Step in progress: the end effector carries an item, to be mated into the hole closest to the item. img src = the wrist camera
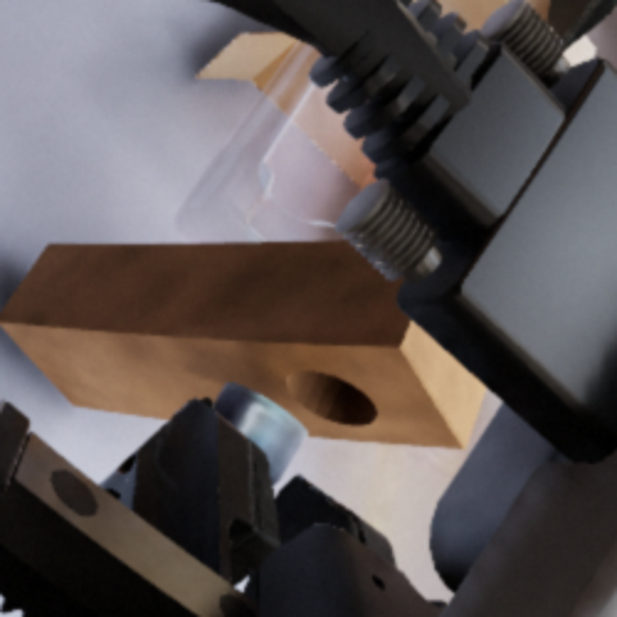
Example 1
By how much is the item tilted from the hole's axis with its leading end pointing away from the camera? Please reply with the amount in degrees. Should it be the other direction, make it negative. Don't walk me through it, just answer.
-13
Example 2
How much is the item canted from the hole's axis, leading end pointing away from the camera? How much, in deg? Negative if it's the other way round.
-13
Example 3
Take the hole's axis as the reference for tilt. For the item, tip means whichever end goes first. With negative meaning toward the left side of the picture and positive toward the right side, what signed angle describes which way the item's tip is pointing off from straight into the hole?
+6°
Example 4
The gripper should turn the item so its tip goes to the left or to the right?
So the tip goes to the left.
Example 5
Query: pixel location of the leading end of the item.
(266, 409)
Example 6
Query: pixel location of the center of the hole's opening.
(331, 399)
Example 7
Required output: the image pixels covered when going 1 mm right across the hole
5.5
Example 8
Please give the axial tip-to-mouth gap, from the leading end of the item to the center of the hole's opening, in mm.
7 mm
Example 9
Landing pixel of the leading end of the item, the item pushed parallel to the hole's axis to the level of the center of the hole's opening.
(281, 378)
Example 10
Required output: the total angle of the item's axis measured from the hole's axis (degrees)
15°
